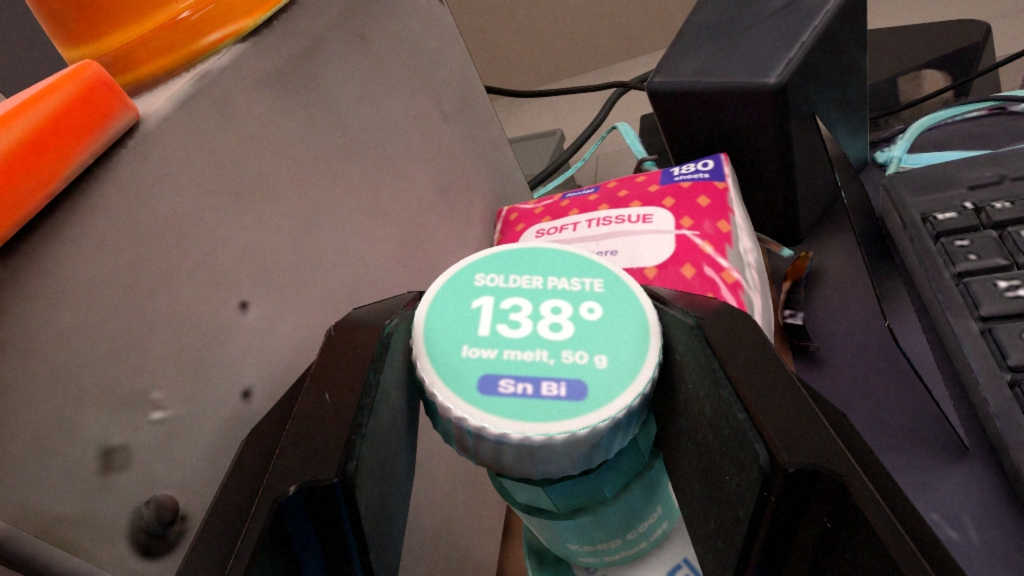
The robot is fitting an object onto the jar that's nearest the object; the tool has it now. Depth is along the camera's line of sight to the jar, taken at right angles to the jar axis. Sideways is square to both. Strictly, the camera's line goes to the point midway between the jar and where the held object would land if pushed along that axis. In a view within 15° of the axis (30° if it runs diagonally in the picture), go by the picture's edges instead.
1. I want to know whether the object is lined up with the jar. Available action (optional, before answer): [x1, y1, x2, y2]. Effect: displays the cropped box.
[360, 220, 700, 560]
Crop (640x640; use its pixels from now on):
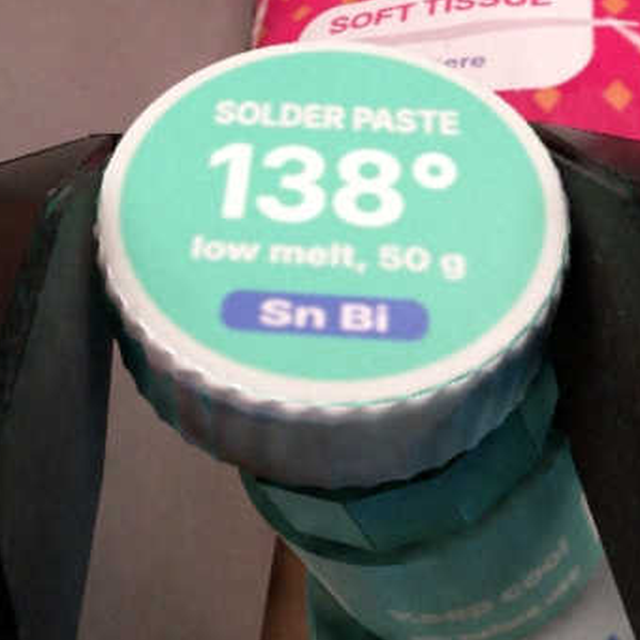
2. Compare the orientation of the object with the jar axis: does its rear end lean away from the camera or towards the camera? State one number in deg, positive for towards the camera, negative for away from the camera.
13
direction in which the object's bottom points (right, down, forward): [0.01, 0.69, 0.73]
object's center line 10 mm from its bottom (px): (331,211)
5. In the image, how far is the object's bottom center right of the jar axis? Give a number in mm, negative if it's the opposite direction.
-0.4
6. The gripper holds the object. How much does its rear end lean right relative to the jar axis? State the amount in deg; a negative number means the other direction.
18
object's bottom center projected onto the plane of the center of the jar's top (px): (361,339)
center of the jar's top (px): (365,338)
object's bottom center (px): (329,283)
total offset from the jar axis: 0.4 mm
